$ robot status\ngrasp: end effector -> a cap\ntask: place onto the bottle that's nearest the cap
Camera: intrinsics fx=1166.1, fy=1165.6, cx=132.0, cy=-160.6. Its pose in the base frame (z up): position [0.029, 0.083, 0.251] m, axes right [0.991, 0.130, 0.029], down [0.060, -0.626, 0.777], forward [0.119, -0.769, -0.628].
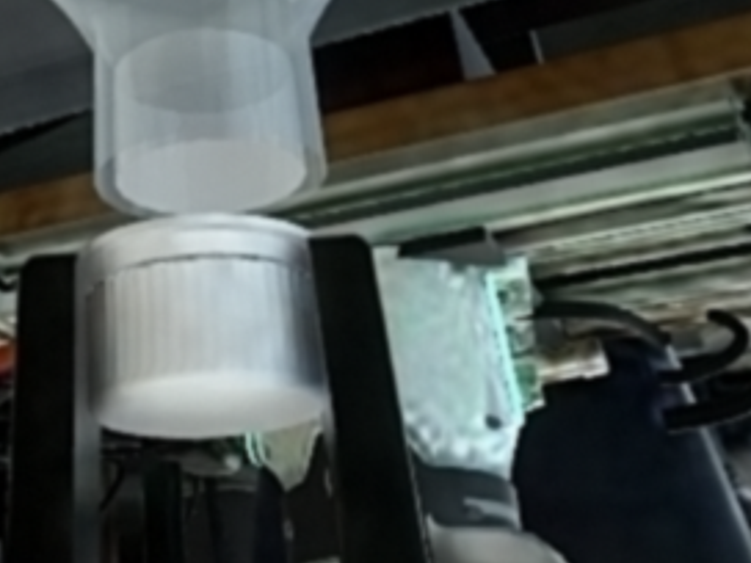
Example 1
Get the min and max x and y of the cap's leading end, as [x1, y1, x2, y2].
[77, 209, 321, 291]
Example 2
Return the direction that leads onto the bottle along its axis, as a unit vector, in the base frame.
[0.00, 0.00, -1.00]
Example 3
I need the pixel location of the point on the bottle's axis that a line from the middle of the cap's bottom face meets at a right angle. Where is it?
(215, 252)
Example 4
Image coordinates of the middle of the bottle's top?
(210, 179)
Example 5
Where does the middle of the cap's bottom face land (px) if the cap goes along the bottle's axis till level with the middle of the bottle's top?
(194, 181)
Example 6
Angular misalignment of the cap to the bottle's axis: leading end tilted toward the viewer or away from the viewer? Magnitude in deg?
1° toward
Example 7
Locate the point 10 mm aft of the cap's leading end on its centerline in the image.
(205, 348)
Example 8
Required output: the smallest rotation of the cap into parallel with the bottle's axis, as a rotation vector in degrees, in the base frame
[-1, 0, 0]
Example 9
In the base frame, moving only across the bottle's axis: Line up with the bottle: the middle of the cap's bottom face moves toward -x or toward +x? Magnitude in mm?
1.8 mm +x
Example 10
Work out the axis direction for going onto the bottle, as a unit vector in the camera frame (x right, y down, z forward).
[-0.03, -0.78, 0.63]
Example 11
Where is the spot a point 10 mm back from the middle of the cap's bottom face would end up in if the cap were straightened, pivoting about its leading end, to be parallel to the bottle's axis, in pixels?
(205, 347)
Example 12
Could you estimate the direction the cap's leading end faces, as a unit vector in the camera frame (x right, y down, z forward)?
[-0.03, -0.79, 0.61]
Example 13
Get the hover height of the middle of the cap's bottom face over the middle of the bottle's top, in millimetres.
8.4
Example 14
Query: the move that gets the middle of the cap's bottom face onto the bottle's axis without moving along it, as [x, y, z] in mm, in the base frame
[1.8, 0.5, 0.0]
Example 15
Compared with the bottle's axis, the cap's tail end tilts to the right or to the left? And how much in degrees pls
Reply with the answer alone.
0°
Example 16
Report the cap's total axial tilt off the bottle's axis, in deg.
1
